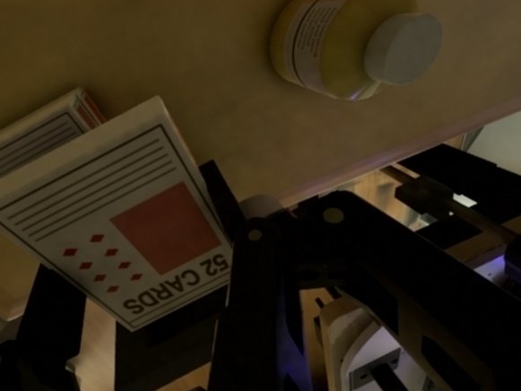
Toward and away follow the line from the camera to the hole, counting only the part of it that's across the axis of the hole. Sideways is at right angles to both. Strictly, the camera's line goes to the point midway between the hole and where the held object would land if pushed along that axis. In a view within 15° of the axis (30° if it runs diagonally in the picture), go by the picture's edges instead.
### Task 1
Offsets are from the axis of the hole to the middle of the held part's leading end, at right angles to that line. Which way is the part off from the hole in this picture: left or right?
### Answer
right
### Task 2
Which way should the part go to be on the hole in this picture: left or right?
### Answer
left
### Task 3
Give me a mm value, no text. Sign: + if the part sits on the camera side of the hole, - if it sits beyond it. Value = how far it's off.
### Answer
1.1
